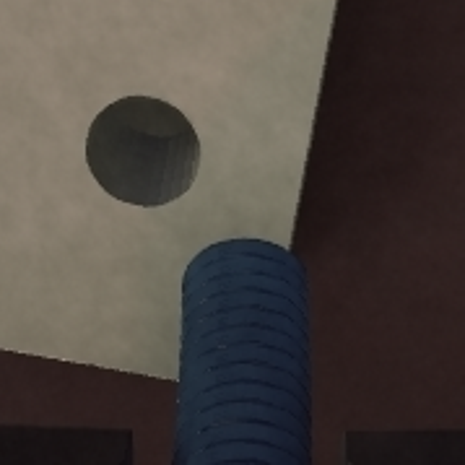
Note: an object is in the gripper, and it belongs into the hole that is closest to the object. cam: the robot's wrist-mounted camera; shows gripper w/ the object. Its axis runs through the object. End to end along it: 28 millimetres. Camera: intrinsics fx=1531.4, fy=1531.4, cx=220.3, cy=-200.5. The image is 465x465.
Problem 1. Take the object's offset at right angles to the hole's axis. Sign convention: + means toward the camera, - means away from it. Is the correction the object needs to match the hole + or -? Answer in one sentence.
The correction is -.
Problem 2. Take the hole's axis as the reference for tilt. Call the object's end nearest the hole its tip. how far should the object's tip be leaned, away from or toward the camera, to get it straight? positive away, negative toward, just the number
+23.7°
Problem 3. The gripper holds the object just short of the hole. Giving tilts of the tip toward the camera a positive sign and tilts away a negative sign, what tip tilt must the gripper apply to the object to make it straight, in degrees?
-23.7°
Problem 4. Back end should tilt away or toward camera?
toward
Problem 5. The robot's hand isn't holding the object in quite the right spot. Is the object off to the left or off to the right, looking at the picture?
It's off to the right.
